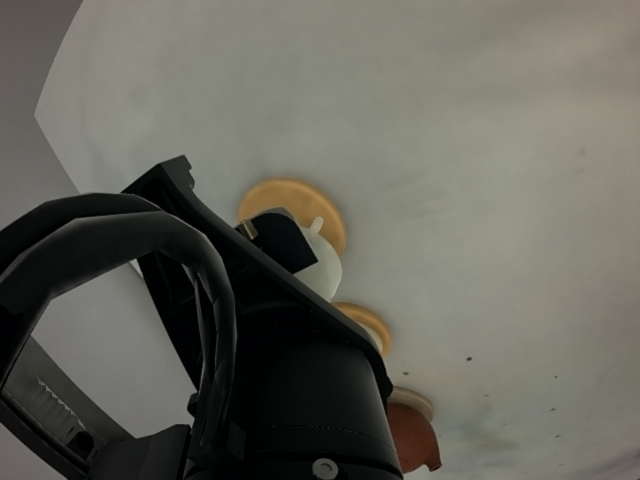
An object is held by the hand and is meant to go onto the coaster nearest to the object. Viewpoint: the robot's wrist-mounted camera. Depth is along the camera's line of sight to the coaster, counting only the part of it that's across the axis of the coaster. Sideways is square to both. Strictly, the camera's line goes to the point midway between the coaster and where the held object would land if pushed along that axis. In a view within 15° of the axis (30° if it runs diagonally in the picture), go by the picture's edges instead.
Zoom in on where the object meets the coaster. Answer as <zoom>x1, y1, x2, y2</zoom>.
<zoom>170, 70, 420, 320</zoom>
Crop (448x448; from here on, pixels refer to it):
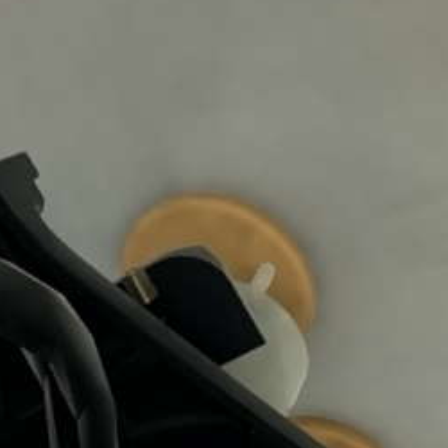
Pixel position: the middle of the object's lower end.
[227, 347]
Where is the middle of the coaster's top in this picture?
[210, 295]
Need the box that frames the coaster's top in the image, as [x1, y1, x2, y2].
[119, 200, 310, 374]
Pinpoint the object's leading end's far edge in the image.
[196, 395]
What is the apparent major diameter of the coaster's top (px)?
203 px
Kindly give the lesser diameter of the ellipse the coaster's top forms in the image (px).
158 px
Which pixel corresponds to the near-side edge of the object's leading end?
[265, 290]
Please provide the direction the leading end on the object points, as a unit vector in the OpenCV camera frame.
[0.28, -0.51, 0.82]
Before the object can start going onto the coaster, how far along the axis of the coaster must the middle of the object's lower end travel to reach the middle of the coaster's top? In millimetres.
17.1 mm
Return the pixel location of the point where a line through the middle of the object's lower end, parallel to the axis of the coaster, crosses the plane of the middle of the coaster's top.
[243, 319]
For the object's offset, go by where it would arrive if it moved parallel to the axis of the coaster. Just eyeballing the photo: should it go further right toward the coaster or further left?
It should go further left.
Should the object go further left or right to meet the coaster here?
left
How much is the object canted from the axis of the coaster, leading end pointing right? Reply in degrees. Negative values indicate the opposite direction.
+1
